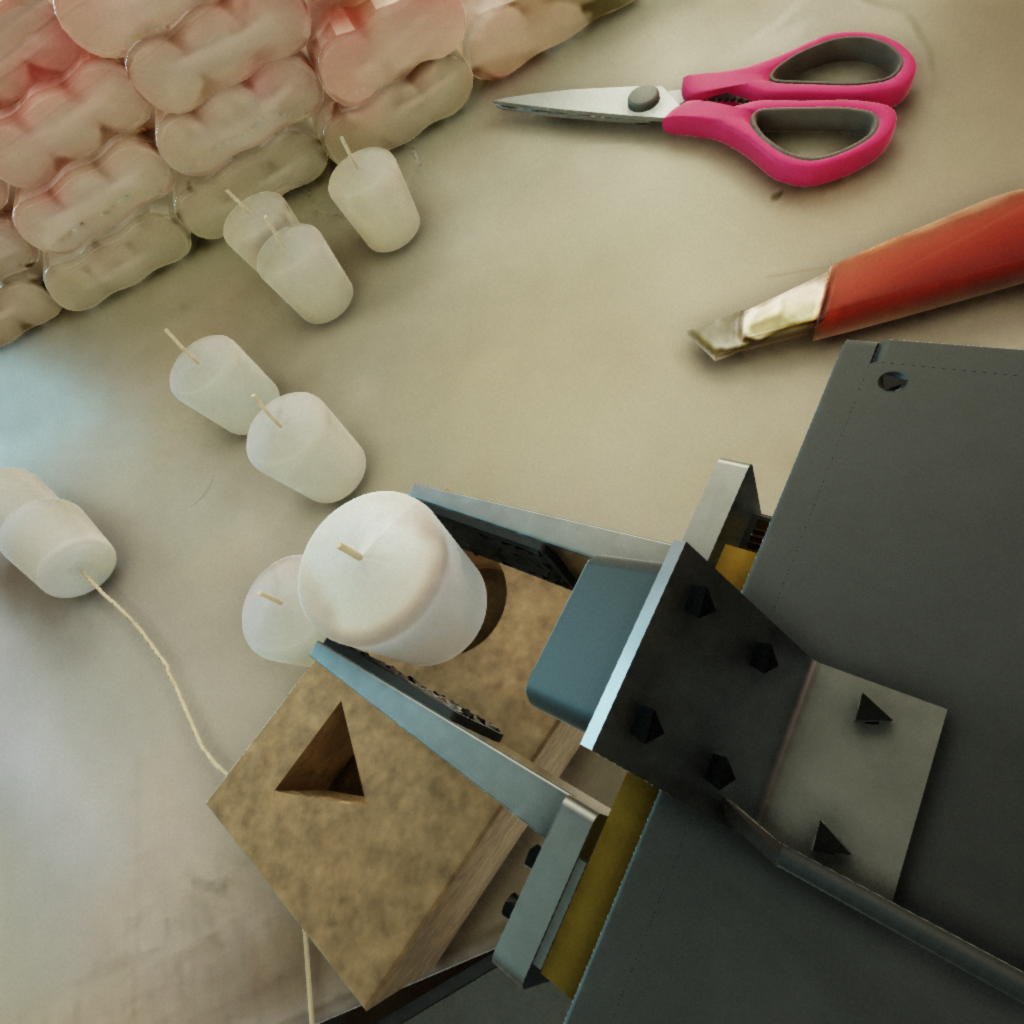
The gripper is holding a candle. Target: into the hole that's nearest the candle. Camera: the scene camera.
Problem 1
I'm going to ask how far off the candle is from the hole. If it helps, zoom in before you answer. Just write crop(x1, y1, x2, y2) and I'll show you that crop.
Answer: crop(270, 520, 570, 820)
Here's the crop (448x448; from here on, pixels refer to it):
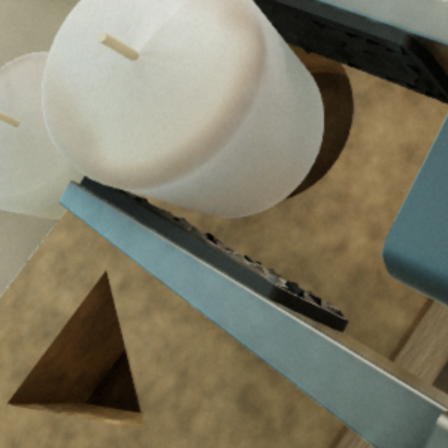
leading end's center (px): (244, 131)
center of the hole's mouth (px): (269, 114)
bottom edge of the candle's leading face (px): (239, 218)
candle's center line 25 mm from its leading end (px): (185, 90)
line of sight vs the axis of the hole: 27.8°
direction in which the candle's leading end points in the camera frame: [0.29, 0.41, 0.86]
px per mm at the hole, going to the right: 4.3
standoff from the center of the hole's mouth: 20 mm
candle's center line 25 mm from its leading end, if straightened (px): (184, 93)
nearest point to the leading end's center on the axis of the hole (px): (231, 87)
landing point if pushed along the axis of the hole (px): (282, 154)
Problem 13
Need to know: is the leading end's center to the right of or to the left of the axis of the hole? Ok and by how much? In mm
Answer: right, 3 mm
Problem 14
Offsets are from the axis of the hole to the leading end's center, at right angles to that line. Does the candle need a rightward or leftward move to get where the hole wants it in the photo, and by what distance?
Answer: Leftward, 3 mm
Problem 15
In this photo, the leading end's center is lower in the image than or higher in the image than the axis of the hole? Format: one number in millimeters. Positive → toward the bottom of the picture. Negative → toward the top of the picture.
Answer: +9
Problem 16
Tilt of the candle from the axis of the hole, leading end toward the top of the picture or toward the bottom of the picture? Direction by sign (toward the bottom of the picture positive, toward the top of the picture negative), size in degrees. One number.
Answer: +1.3
